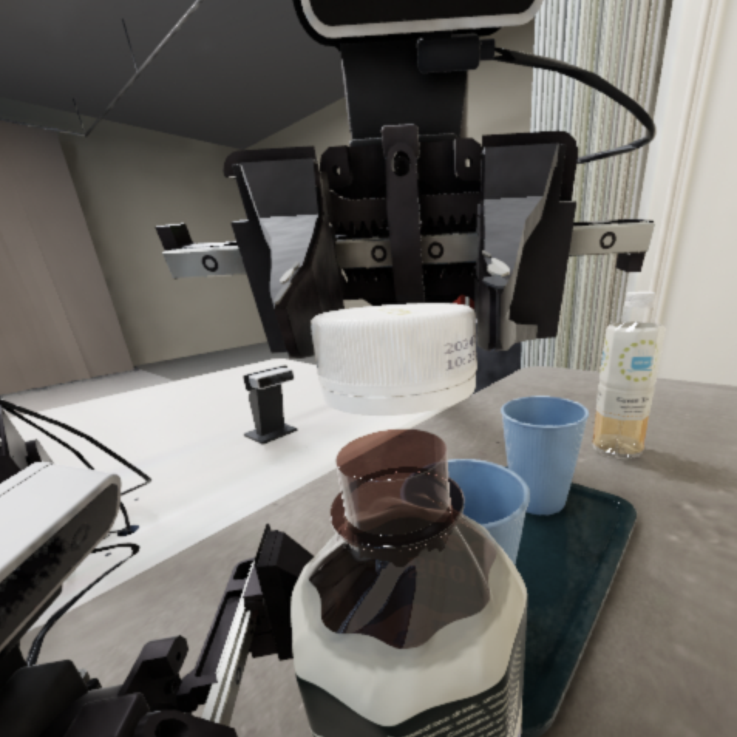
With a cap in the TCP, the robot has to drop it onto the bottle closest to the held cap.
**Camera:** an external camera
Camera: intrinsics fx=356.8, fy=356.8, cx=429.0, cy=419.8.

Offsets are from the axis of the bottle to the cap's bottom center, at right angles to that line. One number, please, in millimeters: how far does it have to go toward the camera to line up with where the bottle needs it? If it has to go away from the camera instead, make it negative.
-2 mm

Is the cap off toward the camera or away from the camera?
toward the camera

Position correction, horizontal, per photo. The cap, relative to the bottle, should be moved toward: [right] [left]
Left

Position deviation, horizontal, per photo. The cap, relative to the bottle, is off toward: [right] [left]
Right

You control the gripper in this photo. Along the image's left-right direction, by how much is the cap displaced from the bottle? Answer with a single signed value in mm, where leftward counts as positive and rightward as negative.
-3 mm
